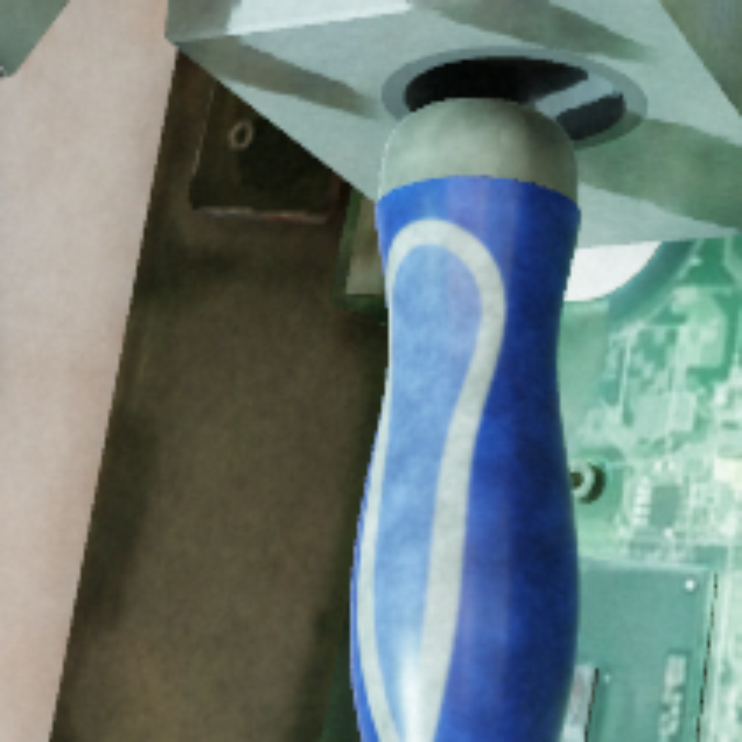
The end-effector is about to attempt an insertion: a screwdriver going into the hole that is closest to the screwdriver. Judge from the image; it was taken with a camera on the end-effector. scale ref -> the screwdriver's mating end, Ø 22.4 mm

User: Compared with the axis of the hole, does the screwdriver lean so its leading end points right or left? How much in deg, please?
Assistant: Left, 1 degree

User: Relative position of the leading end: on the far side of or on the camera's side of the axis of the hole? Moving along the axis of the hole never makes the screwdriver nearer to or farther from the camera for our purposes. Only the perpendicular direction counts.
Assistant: Far side
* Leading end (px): [482, 114]
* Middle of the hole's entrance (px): [514, 103]
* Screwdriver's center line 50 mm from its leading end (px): [467, 545]
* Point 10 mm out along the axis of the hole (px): [510, 185]

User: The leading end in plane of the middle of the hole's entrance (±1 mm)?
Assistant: Yes
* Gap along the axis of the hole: 1 mm
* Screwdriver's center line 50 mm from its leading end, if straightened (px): [458, 546]
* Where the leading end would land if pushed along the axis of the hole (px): [482, 107]
